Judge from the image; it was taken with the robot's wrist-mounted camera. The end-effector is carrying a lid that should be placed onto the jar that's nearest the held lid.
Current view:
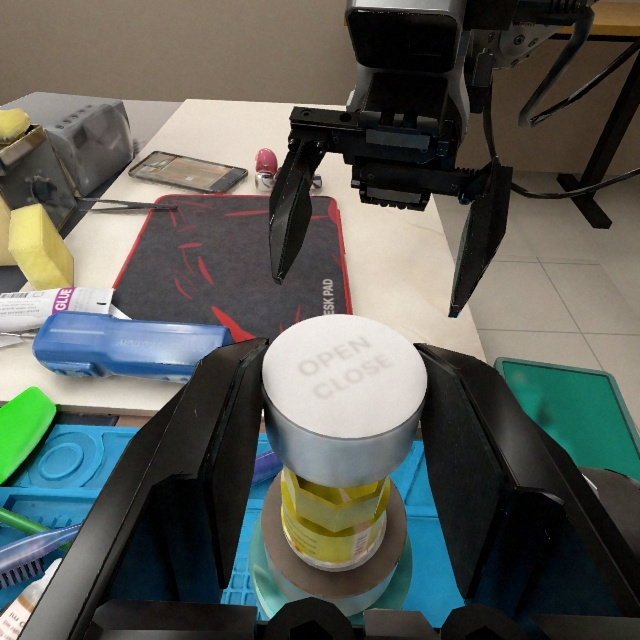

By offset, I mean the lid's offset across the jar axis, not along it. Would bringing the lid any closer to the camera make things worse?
Yes
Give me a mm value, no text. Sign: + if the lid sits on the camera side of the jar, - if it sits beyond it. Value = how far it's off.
3.7
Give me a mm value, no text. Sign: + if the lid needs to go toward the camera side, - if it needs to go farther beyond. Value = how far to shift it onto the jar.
-3.7
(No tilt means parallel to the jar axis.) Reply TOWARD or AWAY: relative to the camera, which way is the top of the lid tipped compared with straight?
AWAY
